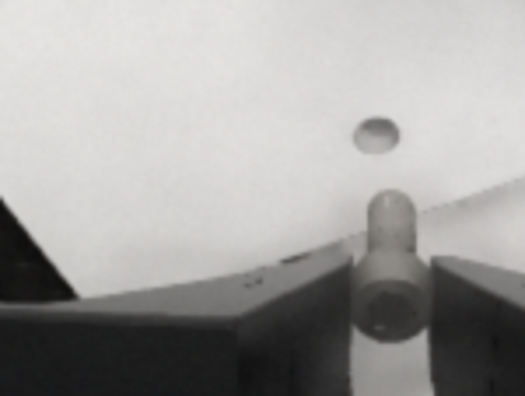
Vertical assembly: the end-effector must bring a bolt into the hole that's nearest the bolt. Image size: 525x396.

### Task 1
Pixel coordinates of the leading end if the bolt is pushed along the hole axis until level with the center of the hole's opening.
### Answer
[378, 129]

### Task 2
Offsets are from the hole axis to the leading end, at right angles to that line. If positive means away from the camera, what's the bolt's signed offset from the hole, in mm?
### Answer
-1.8 mm

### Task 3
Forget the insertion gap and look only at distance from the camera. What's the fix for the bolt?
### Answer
Move it away from the camera.

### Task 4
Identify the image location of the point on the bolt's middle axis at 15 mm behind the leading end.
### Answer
[391, 260]

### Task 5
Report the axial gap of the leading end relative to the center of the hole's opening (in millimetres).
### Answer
23.3

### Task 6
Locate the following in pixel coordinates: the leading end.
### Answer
[391, 209]

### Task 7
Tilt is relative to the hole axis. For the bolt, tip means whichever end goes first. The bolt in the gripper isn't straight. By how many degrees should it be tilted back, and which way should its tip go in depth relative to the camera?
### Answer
8°, tip toward the camera

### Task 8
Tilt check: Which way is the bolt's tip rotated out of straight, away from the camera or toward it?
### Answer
The tip is rotated 8° away from the camera.

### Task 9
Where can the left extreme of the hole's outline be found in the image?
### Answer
[353, 141]

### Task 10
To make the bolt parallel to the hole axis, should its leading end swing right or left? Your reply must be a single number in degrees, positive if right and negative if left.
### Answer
-5

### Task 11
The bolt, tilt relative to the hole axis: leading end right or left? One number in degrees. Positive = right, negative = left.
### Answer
5

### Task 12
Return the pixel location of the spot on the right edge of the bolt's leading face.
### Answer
[415, 206]

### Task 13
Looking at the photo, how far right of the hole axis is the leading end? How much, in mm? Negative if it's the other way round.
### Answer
0.7

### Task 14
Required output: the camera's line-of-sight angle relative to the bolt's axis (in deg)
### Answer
33

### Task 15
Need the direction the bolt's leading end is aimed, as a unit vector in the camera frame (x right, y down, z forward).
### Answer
[0.05, -0.55, 0.84]

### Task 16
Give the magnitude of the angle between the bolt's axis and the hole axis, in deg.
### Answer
10
